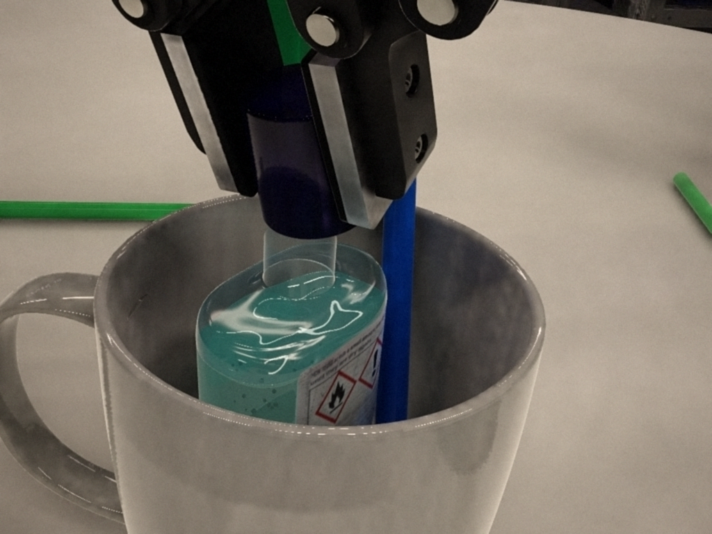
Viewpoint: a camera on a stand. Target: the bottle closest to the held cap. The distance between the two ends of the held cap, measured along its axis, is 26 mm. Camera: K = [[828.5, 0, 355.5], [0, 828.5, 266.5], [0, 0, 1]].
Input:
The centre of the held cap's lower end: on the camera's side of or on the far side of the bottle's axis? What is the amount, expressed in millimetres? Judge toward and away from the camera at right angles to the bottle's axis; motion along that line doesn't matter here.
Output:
0.7 mm to the camera's side

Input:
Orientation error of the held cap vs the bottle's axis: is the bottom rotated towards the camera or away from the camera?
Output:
Away

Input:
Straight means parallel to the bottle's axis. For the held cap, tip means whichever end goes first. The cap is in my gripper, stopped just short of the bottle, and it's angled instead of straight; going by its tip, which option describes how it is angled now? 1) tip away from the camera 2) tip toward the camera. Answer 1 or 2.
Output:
1
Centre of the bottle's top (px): (297, 276)
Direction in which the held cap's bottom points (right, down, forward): [0.09, 0.78, 0.63]
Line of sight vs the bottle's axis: 57.7 degrees
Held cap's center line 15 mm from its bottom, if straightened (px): (321, 137)
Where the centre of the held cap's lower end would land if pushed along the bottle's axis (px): (313, 279)
